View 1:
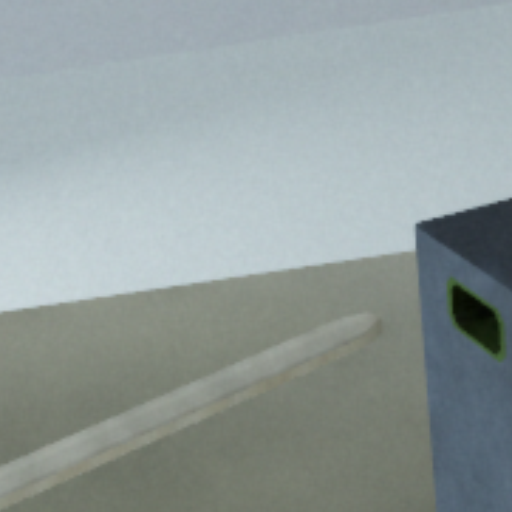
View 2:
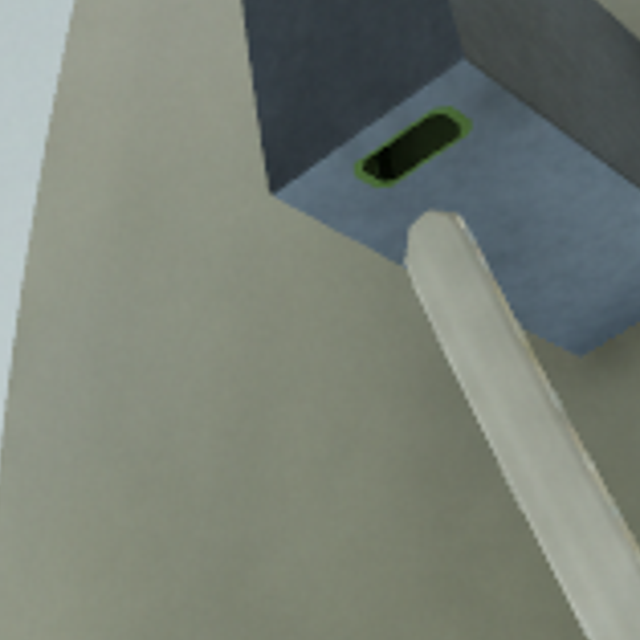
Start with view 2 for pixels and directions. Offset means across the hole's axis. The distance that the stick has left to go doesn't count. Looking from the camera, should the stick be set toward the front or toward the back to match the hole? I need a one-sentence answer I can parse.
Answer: It should be set toward the back.

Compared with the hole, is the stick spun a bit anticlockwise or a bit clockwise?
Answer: anticlockwise

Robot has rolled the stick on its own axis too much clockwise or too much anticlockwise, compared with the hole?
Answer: anticlockwise

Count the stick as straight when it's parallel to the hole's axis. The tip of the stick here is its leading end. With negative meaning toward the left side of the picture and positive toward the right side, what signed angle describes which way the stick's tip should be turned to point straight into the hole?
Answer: +9°

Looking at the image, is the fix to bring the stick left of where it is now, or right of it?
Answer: The fix is to bring it right.
